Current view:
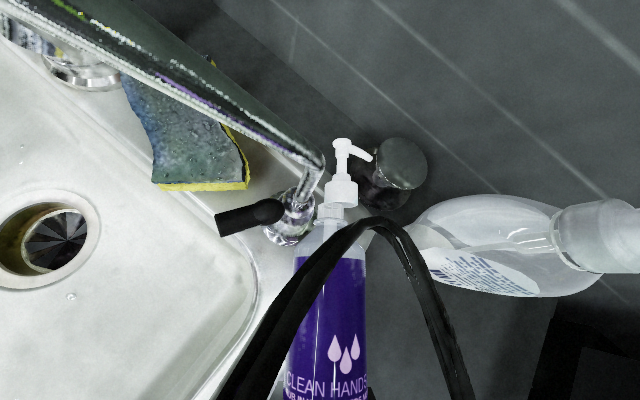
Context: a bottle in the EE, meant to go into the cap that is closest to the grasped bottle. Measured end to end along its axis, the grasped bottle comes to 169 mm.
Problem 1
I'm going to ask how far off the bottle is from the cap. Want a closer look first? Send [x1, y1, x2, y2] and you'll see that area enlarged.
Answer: [280, 180, 390, 290]
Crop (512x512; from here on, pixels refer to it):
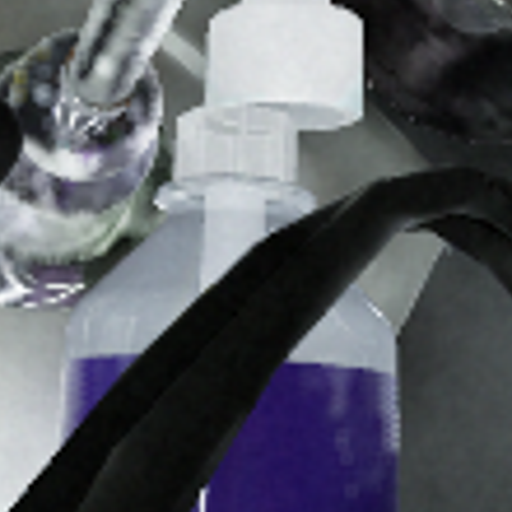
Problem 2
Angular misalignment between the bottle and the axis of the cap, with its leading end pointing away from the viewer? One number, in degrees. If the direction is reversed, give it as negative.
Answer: 6
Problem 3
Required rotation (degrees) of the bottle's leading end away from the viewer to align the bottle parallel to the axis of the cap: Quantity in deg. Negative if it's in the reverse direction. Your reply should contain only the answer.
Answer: -6
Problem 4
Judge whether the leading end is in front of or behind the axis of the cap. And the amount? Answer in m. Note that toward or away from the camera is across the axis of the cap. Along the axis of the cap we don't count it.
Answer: Hard to tell from this view: probably between 0.0060 m in front and 0.0090 m behind. A closer look or another angle would help.
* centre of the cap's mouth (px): [283, 115]
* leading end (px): [236, 122]
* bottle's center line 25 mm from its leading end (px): [231, 282]
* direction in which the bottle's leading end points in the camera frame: [0.05, -0.95, 0.32]
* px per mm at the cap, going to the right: 6.3
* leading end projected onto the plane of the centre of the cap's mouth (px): [237, 109]
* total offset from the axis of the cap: 0.0083 m
